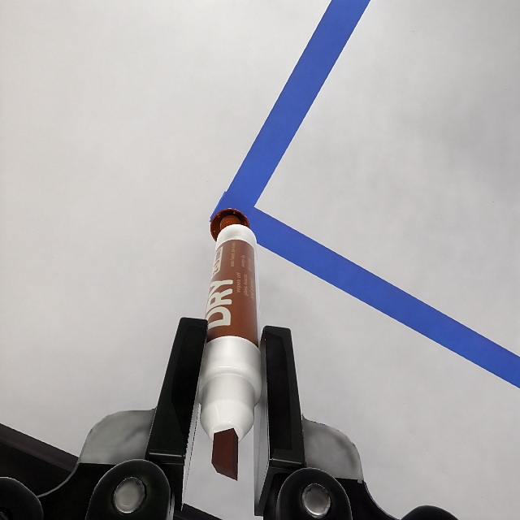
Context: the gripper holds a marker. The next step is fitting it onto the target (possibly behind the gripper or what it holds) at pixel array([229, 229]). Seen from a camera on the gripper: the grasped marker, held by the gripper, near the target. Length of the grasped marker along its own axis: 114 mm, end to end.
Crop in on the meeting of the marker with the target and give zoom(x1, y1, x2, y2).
zoom(170, 200, 270, 300)
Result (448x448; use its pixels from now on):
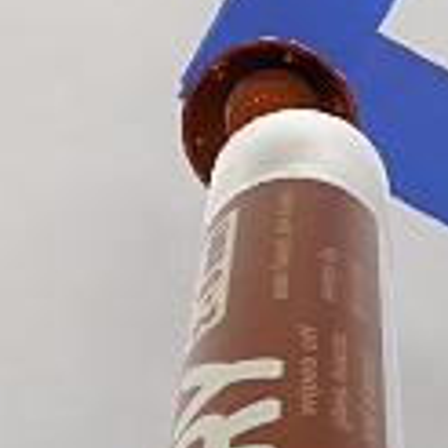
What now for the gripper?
Swing the marker's rear end 13° up in the image, pivoting on its leading end. Shift the marker 3.5 mm left and 4.4 mm up in the image. Then push it straight on.
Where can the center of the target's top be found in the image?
[267, 133]
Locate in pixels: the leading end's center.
[299, 191]
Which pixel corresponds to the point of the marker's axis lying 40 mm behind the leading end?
[289, 387]
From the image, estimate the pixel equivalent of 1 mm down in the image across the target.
9.5
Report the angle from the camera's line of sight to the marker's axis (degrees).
23°
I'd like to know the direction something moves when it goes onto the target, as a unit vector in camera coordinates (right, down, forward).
[-0.04, -0.21, 0.98]
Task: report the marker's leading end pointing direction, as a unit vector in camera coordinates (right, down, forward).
[-0.03, -0.43, 0.90]
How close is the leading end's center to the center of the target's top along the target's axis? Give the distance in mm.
Can't tell exactly from nearly end-on: roughly 1 to 21 mm. A side view would help.
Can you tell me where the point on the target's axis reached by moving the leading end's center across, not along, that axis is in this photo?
[263, 148]
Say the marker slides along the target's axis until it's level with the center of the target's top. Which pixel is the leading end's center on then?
[301, 175]
